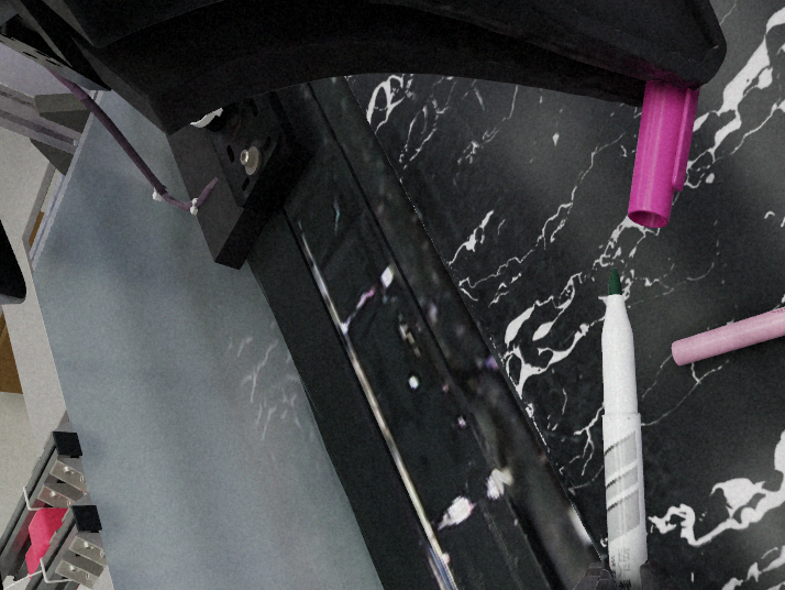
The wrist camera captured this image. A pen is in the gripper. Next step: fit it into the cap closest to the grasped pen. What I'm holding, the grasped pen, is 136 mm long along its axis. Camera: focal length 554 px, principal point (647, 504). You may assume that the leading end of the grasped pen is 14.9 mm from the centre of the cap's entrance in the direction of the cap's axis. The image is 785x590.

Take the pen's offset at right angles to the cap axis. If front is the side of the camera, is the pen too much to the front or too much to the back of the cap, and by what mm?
Too much to the front, 5.3 mm.
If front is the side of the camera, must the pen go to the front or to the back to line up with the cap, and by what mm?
To the back, 5.3 mm.
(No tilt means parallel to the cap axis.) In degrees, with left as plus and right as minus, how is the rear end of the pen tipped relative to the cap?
-12°
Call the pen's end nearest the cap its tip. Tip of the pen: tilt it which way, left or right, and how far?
12° to the right
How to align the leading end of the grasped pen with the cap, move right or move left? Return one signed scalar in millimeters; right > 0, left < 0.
6.6
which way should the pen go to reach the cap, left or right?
right
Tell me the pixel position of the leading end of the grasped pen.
(614, 268)
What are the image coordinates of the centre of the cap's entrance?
(648, 219)
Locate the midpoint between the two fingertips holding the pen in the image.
(628, 554)
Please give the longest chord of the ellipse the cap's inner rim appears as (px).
36
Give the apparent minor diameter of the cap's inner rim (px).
14
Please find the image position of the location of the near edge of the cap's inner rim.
(649, 212)
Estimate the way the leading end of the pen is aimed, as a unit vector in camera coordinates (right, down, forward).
[-0.04, -0.99, -0.13]
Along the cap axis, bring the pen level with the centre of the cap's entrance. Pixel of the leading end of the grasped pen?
(623, 205)
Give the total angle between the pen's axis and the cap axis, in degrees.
12
